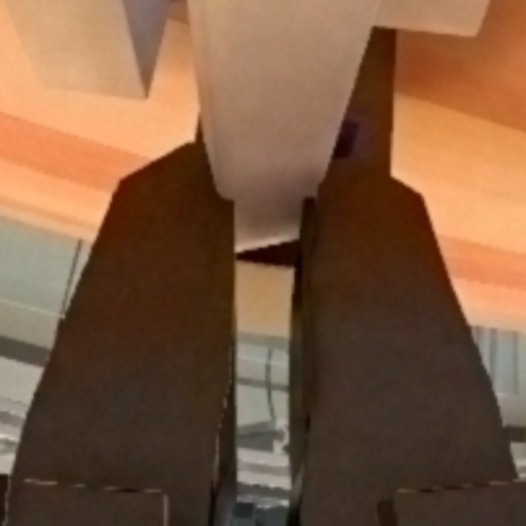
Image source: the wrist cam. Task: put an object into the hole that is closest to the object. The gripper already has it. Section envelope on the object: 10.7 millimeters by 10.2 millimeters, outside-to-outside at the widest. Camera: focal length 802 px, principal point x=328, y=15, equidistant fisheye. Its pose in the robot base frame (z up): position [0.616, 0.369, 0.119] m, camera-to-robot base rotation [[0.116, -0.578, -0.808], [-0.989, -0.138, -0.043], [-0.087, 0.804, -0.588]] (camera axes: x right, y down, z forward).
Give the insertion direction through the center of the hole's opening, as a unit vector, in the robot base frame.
[-1.00, 0.00, 0.00]
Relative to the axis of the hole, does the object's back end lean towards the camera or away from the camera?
towards
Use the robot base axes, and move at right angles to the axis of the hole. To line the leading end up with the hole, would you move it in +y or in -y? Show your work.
Move right ≈ 5.2 mm, along [0.00, -1.00, 0.04]
Move away from the camera ≈ 9.3 mm, along [0.00, -0.04, -1.00]
y: 5.2 × -1.0 + 9.3 × -0.04 = -5.6 mm
Answer: -y
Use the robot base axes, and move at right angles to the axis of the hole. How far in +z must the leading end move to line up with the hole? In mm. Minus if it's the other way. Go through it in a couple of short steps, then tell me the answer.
Move right ≈ 5.2 mm, along [0.00, -1.00, 0.04]
Move away from the camera ≈ 9.3 mm, along [0.00, -0.04, -1.00]
z: 5.2 × 0.04 + 9.3 × -1.0 = -9.1 mm
Answer: -9.1
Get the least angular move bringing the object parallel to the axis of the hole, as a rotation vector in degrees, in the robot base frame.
[0, 7, 0]
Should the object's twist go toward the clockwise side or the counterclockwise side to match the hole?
clockwise
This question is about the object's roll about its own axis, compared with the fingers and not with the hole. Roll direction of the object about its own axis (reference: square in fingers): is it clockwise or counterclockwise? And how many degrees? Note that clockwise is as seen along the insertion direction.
14° counterclockwise
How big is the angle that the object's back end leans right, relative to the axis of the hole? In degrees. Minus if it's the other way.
0
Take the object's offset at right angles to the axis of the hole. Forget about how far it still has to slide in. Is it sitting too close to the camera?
Yes
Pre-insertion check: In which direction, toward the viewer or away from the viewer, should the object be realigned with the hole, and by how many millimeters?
Away from the viewer, 9.3 mm
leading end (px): x=258, y=208
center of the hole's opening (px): x=306, y=159
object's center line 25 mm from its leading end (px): x=262, y=141
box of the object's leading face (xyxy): [208, 162, 309, 255]
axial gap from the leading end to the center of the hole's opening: 2.9 mm
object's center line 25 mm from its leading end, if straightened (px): x=268, y=115
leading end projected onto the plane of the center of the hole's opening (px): x=257, y=216
